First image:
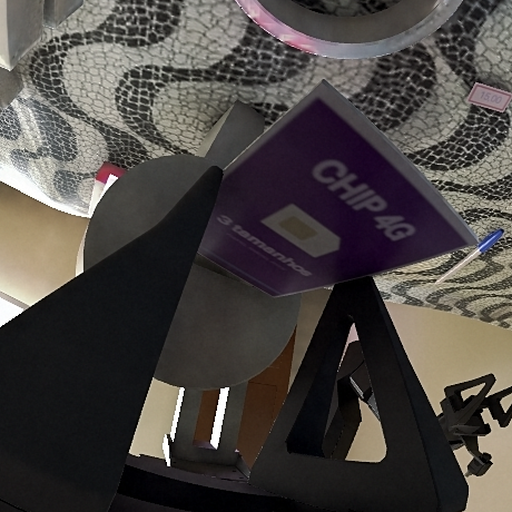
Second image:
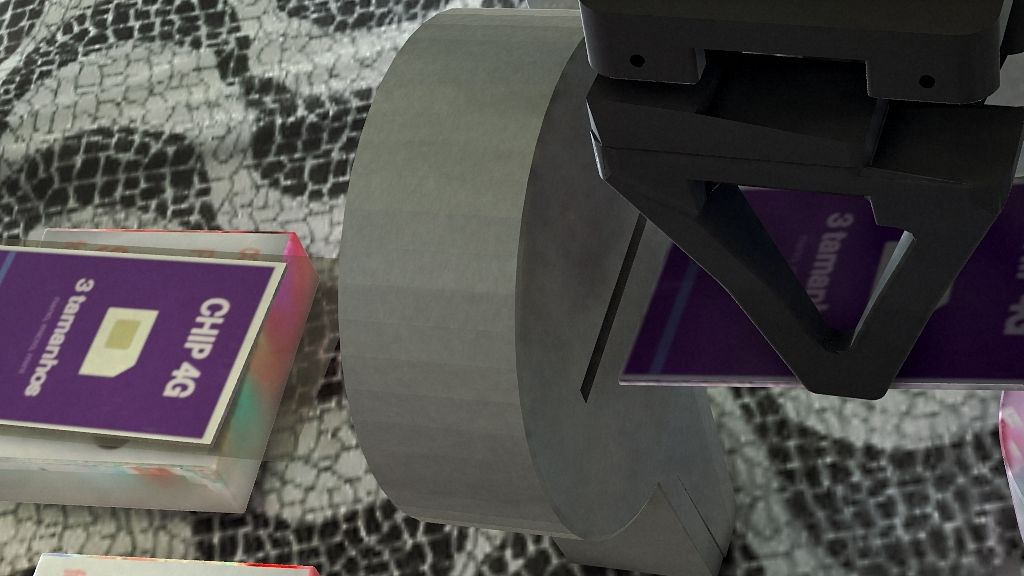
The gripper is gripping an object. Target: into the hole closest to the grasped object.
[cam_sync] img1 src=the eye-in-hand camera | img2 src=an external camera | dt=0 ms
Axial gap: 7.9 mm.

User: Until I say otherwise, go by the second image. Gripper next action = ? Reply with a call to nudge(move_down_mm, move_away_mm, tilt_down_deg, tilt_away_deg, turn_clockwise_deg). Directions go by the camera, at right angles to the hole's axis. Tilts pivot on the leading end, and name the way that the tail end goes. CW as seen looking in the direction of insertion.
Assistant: nudge(-0.6, 2.1, 4, 1, -10)
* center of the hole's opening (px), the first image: (210, 264)
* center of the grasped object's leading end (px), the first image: (221, 265)
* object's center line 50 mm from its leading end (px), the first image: (298, 232)
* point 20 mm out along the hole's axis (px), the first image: (234, 253)
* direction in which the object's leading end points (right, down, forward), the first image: [-0.54, 0.38, 0.75]
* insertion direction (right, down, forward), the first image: [-0.58, 0.41, 0.71]
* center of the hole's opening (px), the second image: (623, 277)
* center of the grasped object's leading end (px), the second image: (656, 282)
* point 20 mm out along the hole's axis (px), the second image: (717, 283)
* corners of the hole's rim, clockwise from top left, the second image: (658, 157), (663, 171), (586, 403), (580, 389)
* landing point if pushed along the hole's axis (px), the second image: (619, 279)
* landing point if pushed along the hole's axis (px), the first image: (212, 269)
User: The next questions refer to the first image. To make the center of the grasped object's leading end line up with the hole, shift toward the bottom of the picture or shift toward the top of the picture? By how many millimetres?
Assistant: up, 2.2 mm
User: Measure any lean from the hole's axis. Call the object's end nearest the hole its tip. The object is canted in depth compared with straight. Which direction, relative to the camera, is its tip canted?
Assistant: Away from the camera
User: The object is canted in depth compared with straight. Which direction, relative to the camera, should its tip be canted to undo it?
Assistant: Toward the camera
